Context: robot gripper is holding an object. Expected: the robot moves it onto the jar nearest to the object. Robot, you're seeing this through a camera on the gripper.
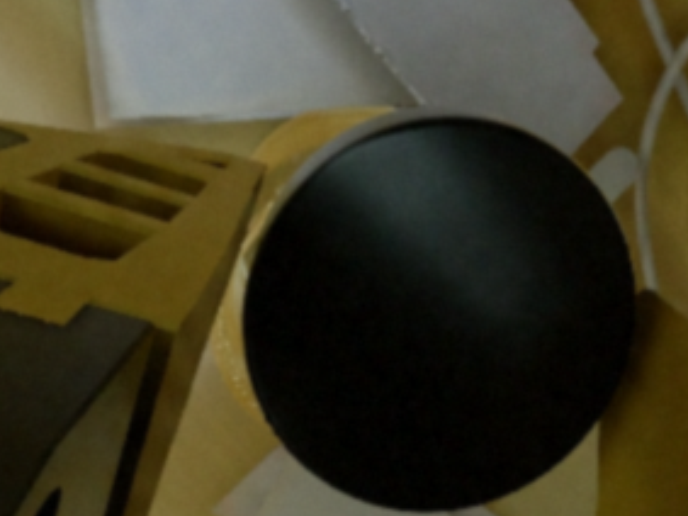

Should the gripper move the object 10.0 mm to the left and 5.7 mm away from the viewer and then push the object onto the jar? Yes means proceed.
No. Swing the object's back end 3° away from the viewer, pivoting on its leading end. Then make that move, and slide it straight on.
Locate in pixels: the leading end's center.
(431, 286)
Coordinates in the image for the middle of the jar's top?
(366, 320)
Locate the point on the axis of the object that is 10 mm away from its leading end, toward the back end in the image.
(442, 311)
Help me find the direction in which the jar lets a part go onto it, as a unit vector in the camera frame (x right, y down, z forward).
[-0.14, -0.18, 0.97]
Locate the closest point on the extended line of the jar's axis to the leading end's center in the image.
(369, 342)
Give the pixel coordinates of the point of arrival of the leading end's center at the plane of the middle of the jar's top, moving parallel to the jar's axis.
(425, 267)
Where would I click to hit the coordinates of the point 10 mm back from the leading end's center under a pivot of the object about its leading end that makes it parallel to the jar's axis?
(441, 315)
